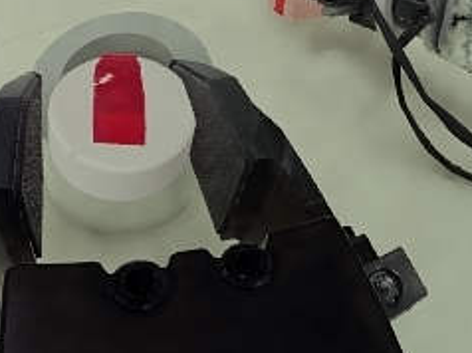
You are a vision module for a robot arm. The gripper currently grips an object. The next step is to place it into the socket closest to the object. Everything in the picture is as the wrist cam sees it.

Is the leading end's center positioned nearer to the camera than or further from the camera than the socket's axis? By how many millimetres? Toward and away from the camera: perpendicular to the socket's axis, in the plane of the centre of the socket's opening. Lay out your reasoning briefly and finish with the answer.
Leading end at (120, 136), socket at (117, 75)
Gap along the axis ≈ 6.6 mm
Pushed straight in, it lands at (123, 147)
Its miss has a component of 71.0 px nearer to the camera
Scale that way ≈ 2.56 px/mm
Offset = 71.0 / 2.56 = 27.7 mm
Answer: nearer, 27.7 mm
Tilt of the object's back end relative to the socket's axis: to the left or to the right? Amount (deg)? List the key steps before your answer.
Leading end at (120, 136)
10 mm back along its center line: (122, 115)
If it were straight, that would be at (114, 117)
The difference has a component of 7.7 px to the right
At about 3.84 px/mm, that's 7.7 / 3.84 = 2.0 mm
Its back end leans asin(2.0 / 10) = 12° that way, so its leading end points to the left
Answer: right, 12°
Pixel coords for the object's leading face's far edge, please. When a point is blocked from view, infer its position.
(107, 84)
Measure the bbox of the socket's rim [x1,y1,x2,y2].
[59, 33, 177, 126]
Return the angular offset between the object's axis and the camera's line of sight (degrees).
34°
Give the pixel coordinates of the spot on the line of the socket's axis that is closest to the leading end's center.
(114, 62)
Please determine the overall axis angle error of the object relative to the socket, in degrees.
12°
